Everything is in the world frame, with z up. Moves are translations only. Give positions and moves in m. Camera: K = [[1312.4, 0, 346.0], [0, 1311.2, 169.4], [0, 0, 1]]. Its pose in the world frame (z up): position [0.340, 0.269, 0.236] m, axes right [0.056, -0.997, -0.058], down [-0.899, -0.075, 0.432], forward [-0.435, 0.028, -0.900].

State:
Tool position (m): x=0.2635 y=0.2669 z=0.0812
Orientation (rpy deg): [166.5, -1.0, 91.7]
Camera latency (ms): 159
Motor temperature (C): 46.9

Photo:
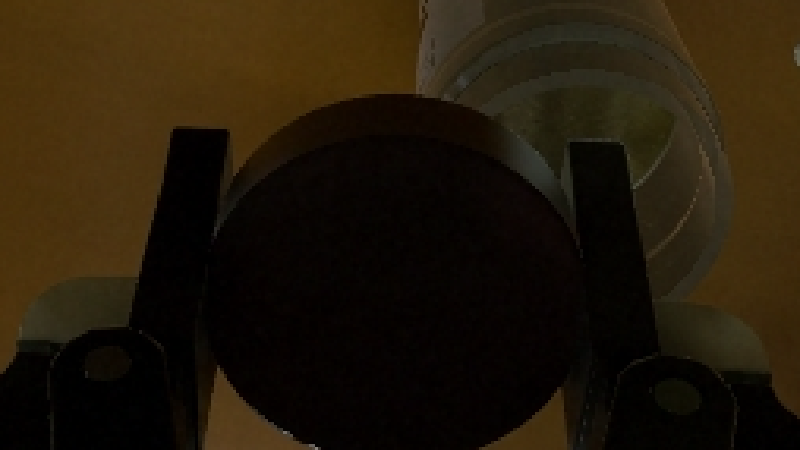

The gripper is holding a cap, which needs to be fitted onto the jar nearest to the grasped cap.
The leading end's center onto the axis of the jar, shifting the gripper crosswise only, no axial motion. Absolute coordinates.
x=0.2666 y=0.2439 z=0.0812
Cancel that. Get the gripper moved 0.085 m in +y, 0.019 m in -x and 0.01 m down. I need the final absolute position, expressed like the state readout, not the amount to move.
x=0.2445 y=0.3519 z=0.0712
